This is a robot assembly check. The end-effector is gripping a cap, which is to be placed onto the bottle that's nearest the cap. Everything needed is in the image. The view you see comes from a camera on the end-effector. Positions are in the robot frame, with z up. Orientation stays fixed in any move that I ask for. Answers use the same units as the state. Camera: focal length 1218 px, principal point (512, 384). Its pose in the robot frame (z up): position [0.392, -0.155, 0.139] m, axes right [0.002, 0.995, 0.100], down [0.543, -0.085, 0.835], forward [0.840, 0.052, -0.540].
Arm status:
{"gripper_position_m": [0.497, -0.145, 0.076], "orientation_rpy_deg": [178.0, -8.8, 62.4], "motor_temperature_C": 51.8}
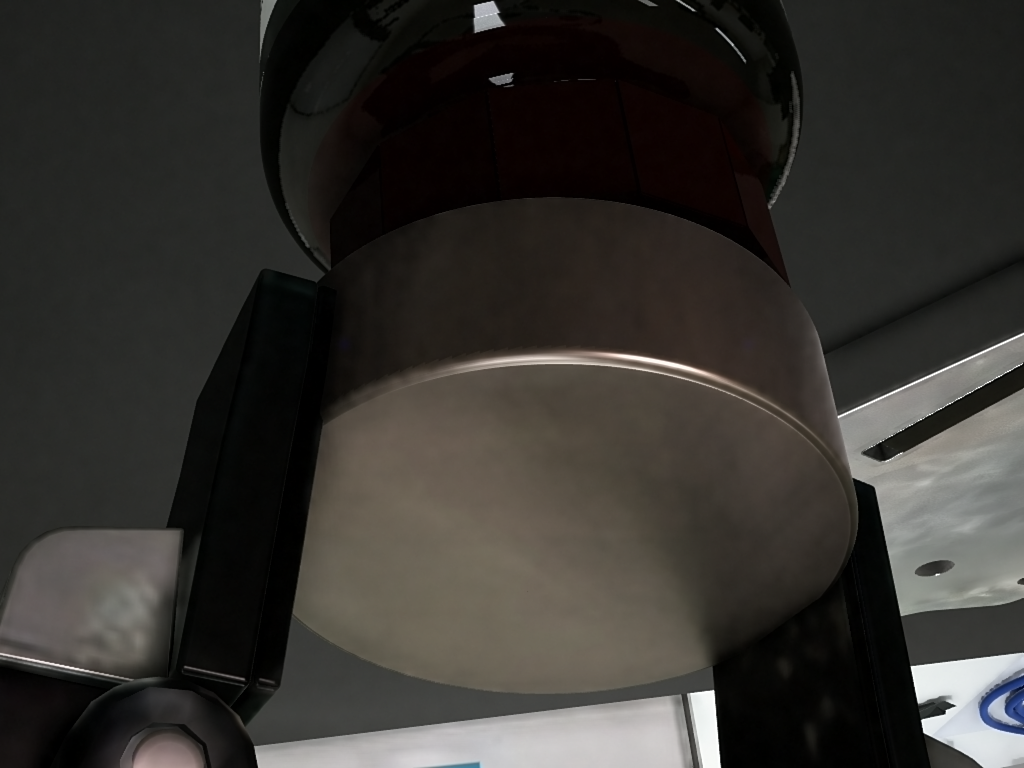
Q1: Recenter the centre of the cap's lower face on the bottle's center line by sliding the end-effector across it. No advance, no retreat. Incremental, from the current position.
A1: [0.003, 0.003, 0.000]
